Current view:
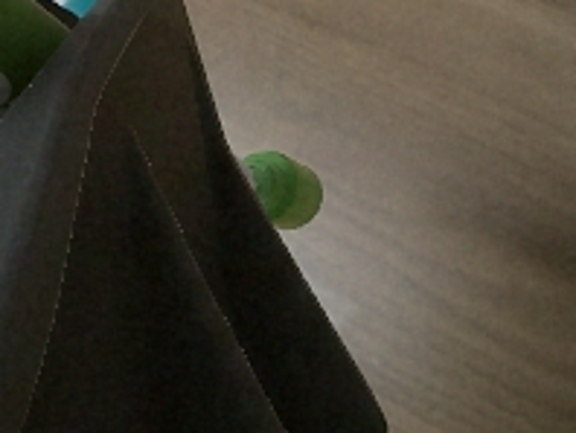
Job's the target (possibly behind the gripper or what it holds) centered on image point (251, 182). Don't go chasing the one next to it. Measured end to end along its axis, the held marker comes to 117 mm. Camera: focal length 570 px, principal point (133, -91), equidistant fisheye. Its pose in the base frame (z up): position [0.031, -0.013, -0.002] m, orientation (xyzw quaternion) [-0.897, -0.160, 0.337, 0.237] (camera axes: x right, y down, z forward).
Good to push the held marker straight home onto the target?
No. Tilt the held marker's tail end 5° toward the bottom of the picture and 2° to the near side, pivoting on its leading end. Shift the held marker 5 mm toward the top of the picture and 2 mm to the near side. Then guide it straight on.

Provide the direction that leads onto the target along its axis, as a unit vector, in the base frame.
[0.00, 0.00, -1.00]

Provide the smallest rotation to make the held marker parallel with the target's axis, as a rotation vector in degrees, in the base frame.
[5, 3, 0]

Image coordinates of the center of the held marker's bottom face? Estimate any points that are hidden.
(214, 194)

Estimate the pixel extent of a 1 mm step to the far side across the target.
4.3

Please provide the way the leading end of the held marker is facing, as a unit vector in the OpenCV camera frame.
[0.52, 0.61, 0.60]

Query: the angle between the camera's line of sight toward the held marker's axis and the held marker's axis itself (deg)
28°

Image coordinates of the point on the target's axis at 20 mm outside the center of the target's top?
(210, 167)

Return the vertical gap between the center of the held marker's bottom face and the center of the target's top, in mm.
11 mm

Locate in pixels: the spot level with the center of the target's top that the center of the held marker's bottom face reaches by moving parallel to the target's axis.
(235, 200)

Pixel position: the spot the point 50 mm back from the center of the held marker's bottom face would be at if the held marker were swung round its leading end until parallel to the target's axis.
(46, 135)
